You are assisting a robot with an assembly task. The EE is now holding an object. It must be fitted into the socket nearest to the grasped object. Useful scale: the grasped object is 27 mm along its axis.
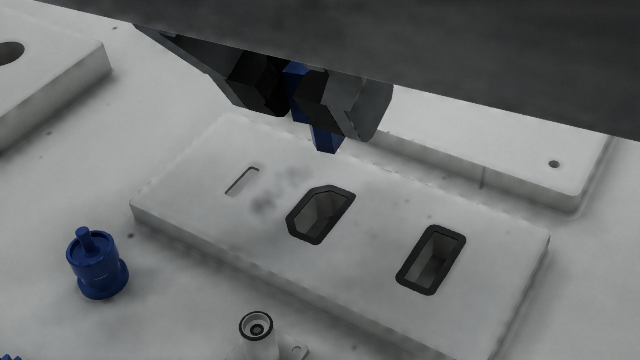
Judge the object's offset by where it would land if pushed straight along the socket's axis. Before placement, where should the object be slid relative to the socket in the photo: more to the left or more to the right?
It should be slid more to the left.
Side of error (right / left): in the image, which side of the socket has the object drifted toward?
Right
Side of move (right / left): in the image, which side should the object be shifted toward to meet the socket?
Left
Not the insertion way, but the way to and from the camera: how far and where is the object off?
9 mm too far from the camera
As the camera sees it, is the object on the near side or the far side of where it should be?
the far side
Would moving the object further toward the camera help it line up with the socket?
Yes
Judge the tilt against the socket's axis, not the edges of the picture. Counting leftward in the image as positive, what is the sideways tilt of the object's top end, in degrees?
5°
